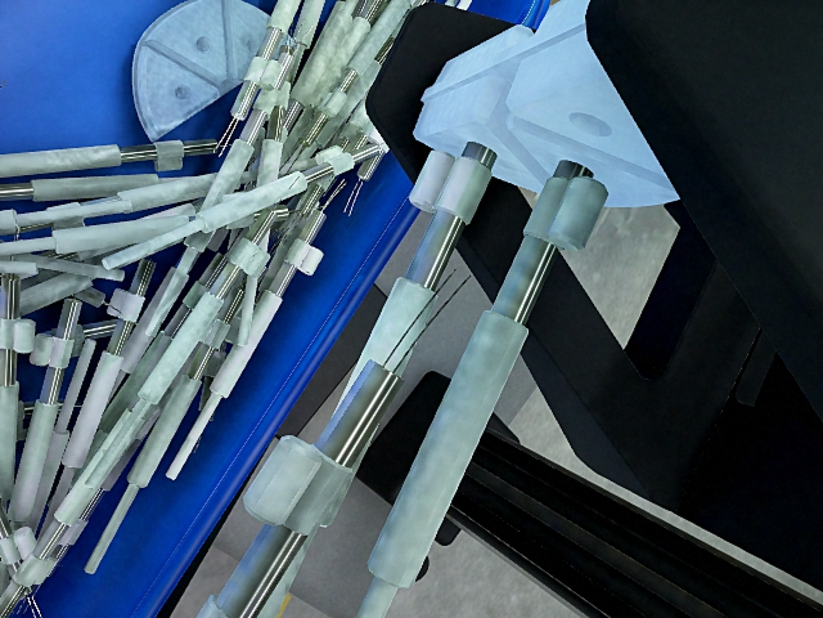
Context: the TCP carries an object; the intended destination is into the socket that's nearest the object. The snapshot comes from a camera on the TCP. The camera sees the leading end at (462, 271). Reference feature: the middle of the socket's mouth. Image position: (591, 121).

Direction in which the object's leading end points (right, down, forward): [0.54, -0.84, 0.07]
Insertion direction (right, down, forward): [0.42, -0.90, 0.06]
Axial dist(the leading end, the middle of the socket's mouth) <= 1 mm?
No
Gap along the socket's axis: 0.015 m
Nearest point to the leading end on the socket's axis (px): (513, 291)
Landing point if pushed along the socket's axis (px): (538, 107)
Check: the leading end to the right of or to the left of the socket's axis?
Left
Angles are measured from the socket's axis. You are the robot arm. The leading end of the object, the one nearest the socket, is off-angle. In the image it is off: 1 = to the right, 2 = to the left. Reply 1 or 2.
1
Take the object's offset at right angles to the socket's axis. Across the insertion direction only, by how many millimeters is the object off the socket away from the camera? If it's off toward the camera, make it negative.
+2 mm
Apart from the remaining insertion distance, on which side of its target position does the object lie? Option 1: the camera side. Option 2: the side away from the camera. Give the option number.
2
